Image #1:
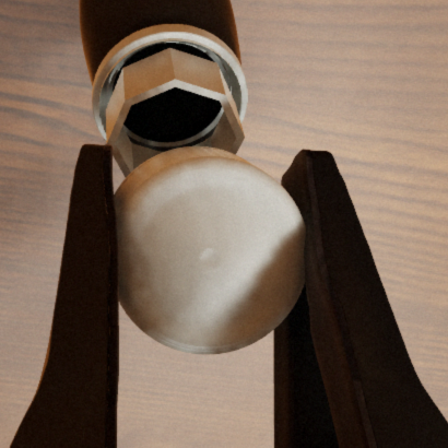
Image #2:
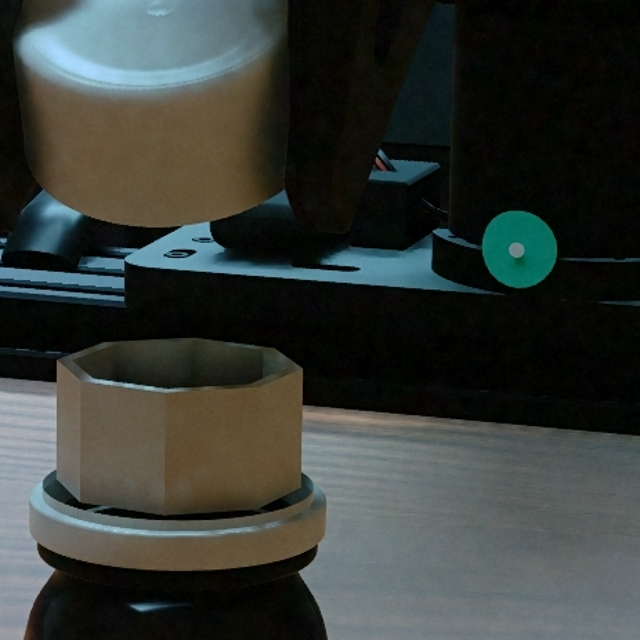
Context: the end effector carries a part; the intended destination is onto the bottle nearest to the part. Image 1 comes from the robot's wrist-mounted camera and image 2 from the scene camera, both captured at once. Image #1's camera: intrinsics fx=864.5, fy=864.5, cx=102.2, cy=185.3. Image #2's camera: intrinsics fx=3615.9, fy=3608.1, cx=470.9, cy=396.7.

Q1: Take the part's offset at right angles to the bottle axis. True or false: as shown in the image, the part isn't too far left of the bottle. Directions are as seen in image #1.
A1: True

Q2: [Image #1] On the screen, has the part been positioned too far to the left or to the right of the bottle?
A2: It has been positioned too far to the right.
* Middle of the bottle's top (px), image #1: (175, 140)
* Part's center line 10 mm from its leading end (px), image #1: (204, 250)
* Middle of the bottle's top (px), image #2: (179, 364)
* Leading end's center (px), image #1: (194, 238)

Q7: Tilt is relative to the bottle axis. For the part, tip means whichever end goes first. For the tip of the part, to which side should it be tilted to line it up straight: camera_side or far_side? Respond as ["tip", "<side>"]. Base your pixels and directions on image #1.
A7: ["tip", "camera_side"]
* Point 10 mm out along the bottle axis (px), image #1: (180, 171)
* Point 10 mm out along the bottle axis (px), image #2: (180, 265)
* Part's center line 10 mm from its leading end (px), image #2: (164, 54)
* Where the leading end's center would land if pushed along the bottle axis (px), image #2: (172, 352)

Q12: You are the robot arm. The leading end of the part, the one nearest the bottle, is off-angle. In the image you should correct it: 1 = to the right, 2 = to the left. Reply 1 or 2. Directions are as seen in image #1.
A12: 1

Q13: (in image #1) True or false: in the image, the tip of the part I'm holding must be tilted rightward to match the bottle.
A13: True

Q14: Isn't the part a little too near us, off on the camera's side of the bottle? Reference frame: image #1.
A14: No

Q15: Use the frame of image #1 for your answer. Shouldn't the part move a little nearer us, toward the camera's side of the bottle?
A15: Yes
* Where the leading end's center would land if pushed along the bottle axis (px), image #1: (182, 163)
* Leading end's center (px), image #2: (174, 136)

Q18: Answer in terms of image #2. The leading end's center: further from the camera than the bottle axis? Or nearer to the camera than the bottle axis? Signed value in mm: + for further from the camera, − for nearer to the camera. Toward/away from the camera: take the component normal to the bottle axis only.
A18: 5

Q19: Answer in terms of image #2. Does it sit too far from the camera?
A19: Yes.
